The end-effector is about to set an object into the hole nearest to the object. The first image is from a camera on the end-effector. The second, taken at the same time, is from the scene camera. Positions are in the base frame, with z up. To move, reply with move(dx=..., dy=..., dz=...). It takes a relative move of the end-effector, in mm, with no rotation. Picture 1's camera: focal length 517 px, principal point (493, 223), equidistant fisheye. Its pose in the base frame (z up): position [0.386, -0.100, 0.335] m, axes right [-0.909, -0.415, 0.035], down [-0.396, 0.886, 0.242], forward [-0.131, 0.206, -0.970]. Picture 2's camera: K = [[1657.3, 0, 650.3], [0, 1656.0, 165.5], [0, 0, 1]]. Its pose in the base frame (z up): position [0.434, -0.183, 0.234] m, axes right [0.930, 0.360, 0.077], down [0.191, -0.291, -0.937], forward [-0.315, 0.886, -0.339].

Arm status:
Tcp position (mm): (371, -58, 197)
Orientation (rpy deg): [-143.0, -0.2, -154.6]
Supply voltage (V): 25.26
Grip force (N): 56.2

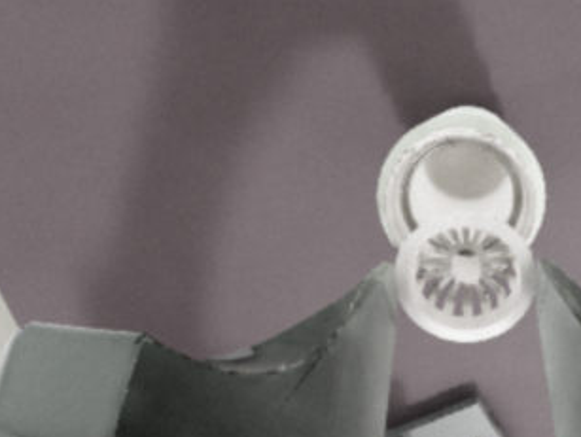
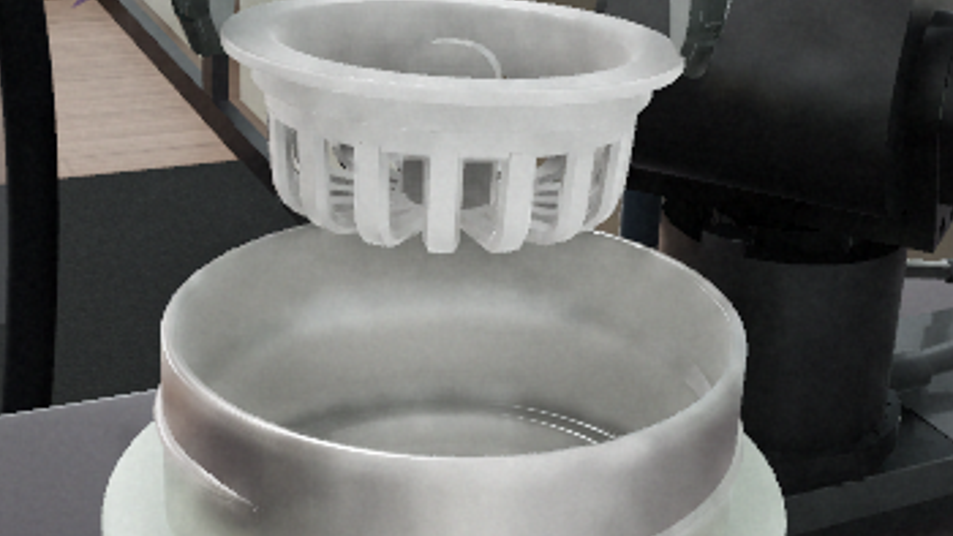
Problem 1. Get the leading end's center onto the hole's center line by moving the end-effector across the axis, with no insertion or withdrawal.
move(dx=8, dy=-14, dz=0)
